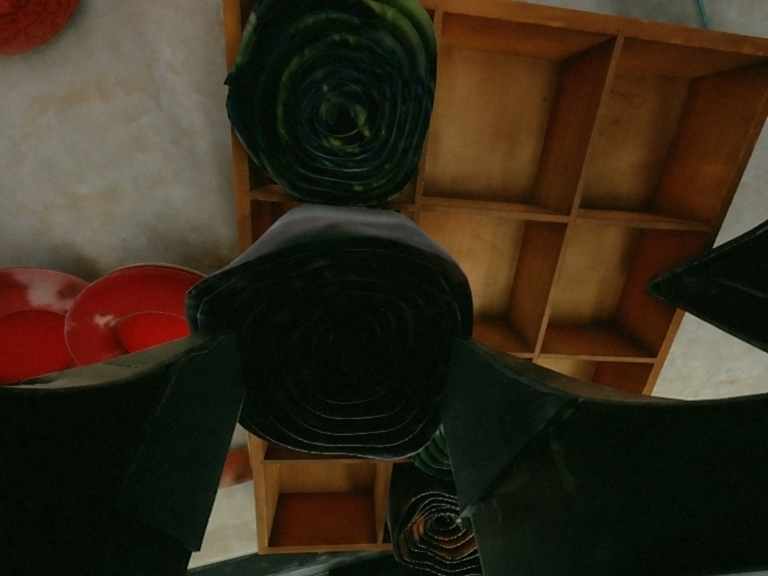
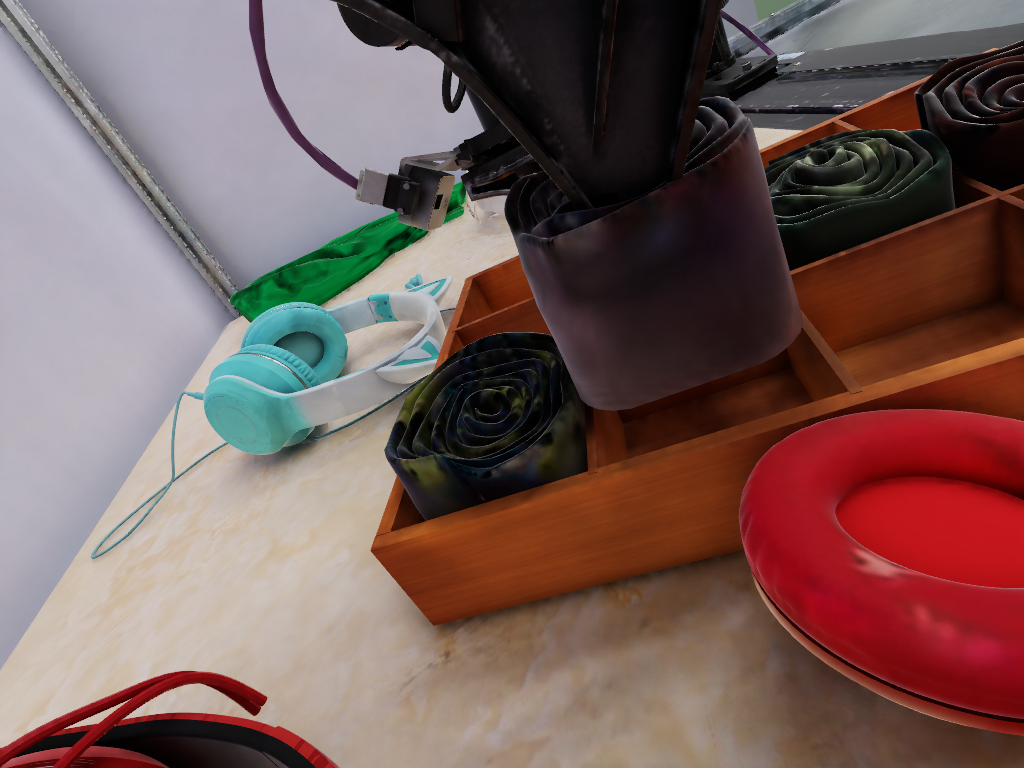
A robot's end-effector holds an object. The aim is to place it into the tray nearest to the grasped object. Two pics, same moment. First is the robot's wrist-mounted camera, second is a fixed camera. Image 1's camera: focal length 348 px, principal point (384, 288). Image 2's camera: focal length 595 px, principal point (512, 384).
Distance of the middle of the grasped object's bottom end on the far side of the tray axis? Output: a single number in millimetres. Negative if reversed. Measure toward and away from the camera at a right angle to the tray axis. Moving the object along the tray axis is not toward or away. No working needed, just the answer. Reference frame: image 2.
8.0

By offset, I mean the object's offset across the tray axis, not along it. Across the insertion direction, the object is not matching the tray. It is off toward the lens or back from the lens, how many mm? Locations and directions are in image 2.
Back from the lens, 8.0 mm.
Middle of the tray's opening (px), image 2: (692, 366)
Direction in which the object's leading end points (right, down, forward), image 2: [0.45, 0.77, 0.45]
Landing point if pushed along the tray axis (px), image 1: (347, 280)
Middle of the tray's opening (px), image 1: (332, 281)
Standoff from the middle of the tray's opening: 11.1 mm
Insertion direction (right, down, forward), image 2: [0.43, 0.77, 0.46]

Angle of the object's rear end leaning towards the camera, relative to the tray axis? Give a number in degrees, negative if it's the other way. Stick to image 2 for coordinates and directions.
0

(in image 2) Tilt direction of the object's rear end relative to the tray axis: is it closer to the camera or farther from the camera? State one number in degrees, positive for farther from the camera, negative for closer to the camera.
0
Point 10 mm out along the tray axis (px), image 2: (684, 345)
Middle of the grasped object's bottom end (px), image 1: (346, 287)
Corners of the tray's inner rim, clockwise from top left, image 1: (249, 198), (415, 210), (399, 349), (256, 345)

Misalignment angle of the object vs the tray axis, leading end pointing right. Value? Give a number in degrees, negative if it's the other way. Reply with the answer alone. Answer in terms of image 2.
1
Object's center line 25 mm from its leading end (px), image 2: (654, 278)
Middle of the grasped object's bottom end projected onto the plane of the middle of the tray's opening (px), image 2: (685, 357)
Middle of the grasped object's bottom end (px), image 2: (676, 334)
